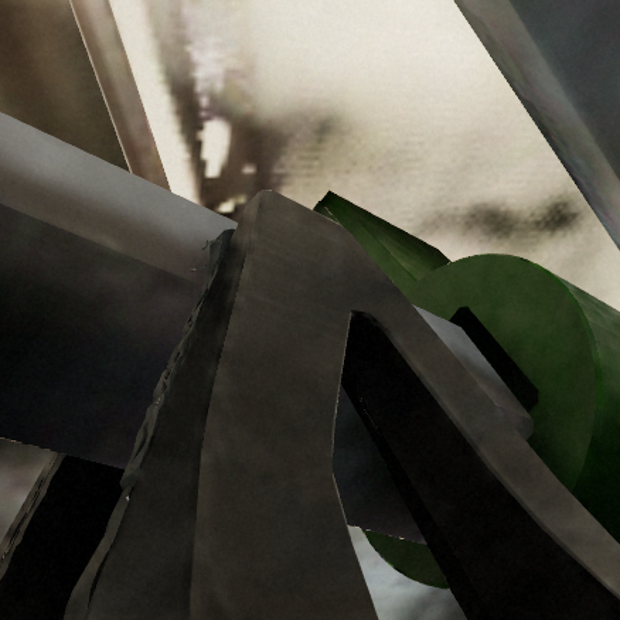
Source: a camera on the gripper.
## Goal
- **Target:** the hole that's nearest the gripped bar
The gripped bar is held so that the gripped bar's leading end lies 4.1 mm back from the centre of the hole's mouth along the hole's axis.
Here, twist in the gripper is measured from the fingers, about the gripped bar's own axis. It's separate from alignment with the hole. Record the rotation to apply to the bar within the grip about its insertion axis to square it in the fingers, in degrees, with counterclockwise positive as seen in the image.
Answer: -15.1°
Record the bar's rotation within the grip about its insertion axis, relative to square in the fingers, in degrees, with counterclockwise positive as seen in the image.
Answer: +15.1°
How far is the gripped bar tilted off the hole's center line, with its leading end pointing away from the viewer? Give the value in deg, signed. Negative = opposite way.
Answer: 1.3
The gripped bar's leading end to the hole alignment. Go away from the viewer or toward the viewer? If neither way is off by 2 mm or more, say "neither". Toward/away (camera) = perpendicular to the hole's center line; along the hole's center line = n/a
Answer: Away
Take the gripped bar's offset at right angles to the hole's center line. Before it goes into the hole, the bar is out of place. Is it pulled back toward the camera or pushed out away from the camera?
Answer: Pulled back
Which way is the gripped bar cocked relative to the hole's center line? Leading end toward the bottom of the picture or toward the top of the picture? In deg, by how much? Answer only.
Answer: Up, 0.6 degrees
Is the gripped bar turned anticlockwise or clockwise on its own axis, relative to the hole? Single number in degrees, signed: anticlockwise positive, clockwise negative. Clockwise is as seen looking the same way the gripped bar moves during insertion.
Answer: -1.1
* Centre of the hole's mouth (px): (449, 405)
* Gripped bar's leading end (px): (442, 430)
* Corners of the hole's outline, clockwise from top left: (463, 302), (543, 396), (434, 521), (374, 413)
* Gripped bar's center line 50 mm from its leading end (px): (89, 303)
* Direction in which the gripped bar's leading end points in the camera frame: [0.78, 0.38, 0.49]
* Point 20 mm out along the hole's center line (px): (338, 360)
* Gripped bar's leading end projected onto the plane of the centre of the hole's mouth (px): (463, 438)
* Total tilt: 1.5 degrees
